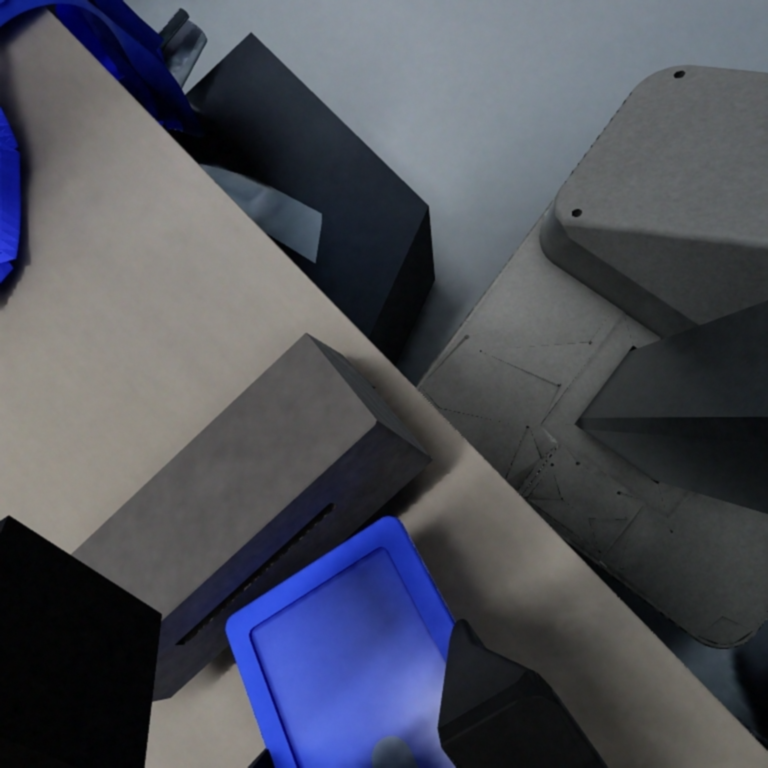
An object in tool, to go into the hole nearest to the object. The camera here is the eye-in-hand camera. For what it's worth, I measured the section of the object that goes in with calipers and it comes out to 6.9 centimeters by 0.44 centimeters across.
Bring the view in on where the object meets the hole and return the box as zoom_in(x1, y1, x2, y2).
zoom_in(60, 318, 510, 768)
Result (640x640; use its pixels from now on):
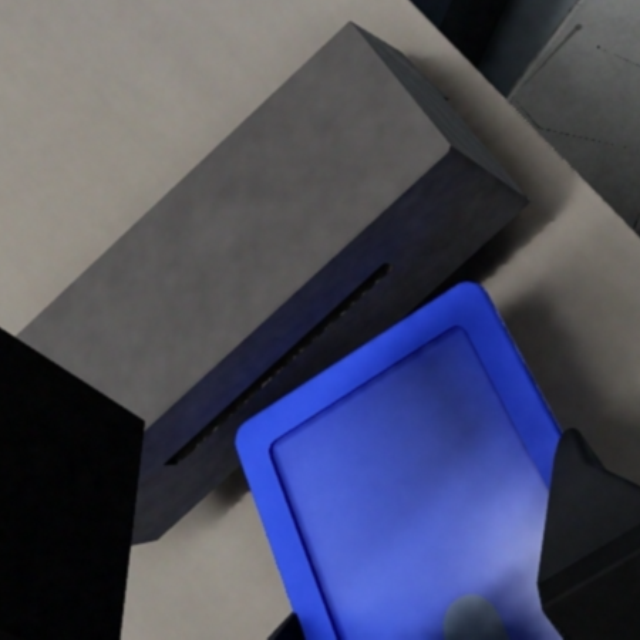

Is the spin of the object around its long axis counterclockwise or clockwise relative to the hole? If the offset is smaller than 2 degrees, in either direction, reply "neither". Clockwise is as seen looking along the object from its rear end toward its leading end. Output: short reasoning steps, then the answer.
Across its leading end, its midline runs from (238, 427) to (471, 277)
Matched to the hole, that would run from (240, 427) to (470, 276)
So it's rolled about 1° clockwise
So: neither

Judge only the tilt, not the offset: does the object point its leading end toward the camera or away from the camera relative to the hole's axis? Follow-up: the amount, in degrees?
toward, 6 degrees

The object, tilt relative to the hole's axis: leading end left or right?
right

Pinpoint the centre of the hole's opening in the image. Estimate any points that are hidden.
(279, 365)

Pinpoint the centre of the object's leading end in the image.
(352, 354)

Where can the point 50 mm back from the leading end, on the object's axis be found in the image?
(451, 579)

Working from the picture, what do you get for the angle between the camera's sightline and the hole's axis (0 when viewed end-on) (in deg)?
68 degrees

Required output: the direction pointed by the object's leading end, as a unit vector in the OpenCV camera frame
[-0.46, -0.77, 0.45]

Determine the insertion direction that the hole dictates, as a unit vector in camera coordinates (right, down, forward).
[-0.56, -0.66, 0.50]

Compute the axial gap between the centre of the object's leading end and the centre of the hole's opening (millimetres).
7.4 mm

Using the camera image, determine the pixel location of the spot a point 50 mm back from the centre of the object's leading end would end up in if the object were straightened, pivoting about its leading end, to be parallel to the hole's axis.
(477, 559)

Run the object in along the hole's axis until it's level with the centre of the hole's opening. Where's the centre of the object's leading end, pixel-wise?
(336, 328)

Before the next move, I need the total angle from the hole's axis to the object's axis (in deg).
9 degrees
